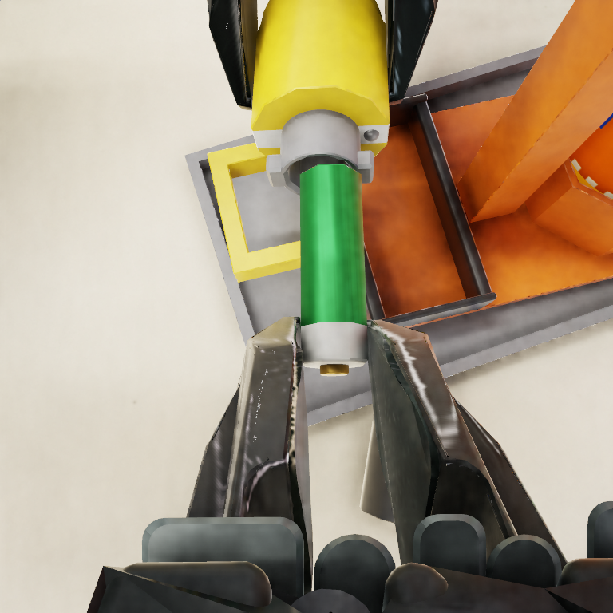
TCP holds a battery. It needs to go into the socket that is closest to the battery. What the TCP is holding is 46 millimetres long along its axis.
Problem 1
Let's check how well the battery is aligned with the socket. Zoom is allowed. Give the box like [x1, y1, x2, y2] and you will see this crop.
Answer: [210, 10, 560, 360]
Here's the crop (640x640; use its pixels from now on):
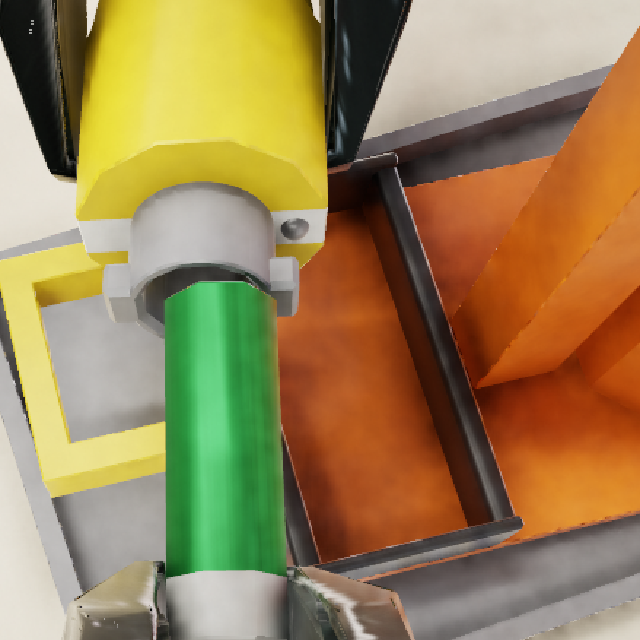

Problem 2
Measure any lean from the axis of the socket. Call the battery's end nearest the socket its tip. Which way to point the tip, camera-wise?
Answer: Away from the camera.

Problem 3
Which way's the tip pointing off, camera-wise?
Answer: Toward the camera.

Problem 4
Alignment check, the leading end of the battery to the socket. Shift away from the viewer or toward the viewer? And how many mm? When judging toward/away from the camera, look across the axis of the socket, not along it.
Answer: 5 mm away

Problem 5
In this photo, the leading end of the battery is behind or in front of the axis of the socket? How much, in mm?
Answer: 5 mm in front

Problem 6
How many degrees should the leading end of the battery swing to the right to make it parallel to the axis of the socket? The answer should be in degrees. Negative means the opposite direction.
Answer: 1

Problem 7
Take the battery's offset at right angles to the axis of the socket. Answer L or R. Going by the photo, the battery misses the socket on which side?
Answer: R

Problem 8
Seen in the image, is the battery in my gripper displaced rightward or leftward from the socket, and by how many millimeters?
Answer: Rightward, 2 mm

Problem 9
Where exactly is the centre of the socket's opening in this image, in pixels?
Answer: [200, 306]

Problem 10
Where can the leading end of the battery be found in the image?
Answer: [219, 305]

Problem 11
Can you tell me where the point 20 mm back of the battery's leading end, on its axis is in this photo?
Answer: [222, 454]

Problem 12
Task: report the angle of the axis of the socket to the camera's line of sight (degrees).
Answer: 57

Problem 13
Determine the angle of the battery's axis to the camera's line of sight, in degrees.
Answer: 62

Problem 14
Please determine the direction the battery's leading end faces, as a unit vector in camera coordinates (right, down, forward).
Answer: [-0.01, -0.97, 0.23]

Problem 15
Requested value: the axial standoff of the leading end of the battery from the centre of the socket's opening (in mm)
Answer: 3

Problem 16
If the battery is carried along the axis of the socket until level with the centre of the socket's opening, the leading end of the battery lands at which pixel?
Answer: [219, 285]
